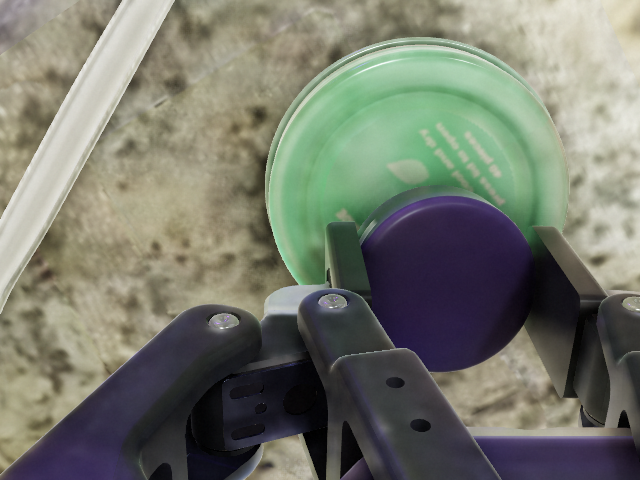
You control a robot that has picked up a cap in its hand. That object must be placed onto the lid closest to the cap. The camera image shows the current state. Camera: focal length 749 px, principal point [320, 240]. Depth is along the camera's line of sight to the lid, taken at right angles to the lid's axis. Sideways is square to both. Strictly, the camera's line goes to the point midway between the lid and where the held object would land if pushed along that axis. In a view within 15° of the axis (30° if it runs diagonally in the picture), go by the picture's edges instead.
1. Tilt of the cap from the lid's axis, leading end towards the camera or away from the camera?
away
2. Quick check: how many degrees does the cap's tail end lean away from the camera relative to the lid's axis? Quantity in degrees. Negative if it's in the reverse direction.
-3.5
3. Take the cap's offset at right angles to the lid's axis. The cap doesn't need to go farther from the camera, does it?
No, it doesn't.
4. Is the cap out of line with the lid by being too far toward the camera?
No
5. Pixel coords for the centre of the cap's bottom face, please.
[432, 269]
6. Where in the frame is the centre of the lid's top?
[419, 205]
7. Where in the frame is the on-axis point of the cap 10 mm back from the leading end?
[441, 282]
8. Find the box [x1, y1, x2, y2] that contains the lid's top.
[269, 51, 570, 338]
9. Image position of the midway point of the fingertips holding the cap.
[435, 261]
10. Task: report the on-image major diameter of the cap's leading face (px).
173
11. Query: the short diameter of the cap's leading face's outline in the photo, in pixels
161
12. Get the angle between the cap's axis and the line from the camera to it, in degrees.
21.1
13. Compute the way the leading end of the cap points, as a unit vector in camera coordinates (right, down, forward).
[-0.06, -0.26, 0.96]
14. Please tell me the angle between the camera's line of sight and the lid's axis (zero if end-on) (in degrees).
19.1
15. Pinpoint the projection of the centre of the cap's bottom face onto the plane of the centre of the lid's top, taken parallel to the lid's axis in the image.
[430, 263]
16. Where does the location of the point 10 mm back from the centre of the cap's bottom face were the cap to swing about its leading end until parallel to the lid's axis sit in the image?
[438, 286]
